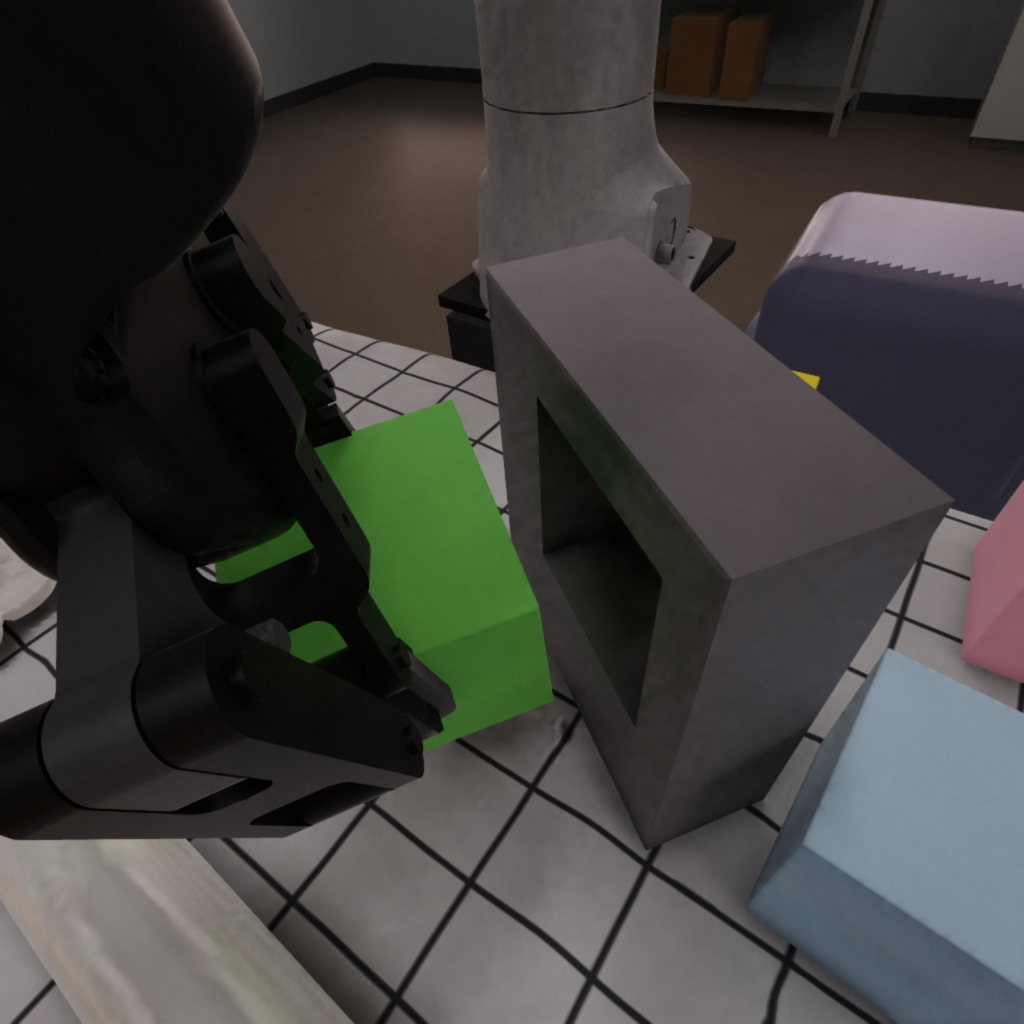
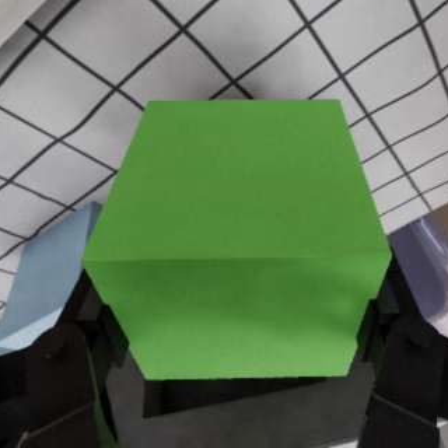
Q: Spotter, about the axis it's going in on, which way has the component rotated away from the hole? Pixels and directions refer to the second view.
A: Clockwise

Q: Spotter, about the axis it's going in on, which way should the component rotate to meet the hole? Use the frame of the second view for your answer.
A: Counterclockwise

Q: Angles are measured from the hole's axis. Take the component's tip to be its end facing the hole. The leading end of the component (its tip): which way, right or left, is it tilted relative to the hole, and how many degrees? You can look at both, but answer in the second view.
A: Left, 2.0°

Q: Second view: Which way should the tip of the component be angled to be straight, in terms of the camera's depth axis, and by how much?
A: Away from the camera, 5.5°

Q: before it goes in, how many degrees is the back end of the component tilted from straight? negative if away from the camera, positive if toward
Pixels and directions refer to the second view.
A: -5.5°

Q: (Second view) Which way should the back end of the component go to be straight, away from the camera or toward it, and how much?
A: Toward the camera, 5.5 degrees.

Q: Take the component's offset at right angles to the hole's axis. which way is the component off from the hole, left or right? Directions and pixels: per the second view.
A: right

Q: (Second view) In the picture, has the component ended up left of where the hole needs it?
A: No

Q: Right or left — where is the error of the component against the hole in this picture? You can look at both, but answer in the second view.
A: Right
